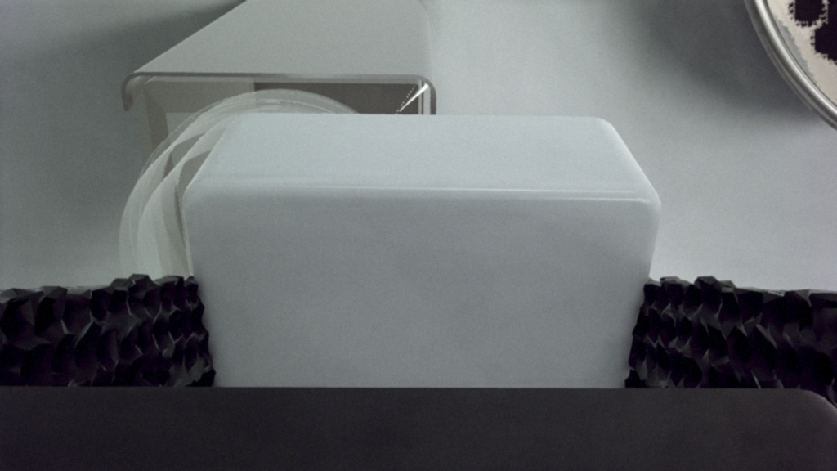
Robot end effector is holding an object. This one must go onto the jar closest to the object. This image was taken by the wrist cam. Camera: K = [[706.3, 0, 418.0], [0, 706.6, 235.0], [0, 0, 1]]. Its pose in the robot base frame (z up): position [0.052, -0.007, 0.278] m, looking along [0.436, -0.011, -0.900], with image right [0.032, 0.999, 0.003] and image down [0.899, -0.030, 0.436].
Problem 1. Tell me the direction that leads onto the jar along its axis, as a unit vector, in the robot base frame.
[0.00, 0.00, -1.00]
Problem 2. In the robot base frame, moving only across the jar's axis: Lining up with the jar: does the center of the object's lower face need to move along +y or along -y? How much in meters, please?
-y, 0.0265 m
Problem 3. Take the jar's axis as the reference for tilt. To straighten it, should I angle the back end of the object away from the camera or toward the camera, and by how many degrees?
Toward the camera, 4 degrees
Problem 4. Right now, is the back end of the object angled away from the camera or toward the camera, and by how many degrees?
Away from the camera, 4 degrees
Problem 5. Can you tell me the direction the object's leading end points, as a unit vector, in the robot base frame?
[-0.06, 0.01, -1.00]
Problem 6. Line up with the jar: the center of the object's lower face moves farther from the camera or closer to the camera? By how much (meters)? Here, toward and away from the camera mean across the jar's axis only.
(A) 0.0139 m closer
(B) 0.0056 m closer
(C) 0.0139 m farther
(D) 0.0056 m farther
D
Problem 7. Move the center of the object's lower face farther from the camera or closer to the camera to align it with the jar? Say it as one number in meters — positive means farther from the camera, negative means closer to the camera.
0.0056
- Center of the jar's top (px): (269,267)
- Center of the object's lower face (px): (420,281)
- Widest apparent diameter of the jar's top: 302 px
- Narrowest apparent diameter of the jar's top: 257 px
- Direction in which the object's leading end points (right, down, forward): [0.01, -0.49, 0.87]
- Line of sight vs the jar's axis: 31 degrees
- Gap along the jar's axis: 0.0050 m
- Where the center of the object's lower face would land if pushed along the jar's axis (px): (419,267)
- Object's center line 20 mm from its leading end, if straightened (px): (420,350)
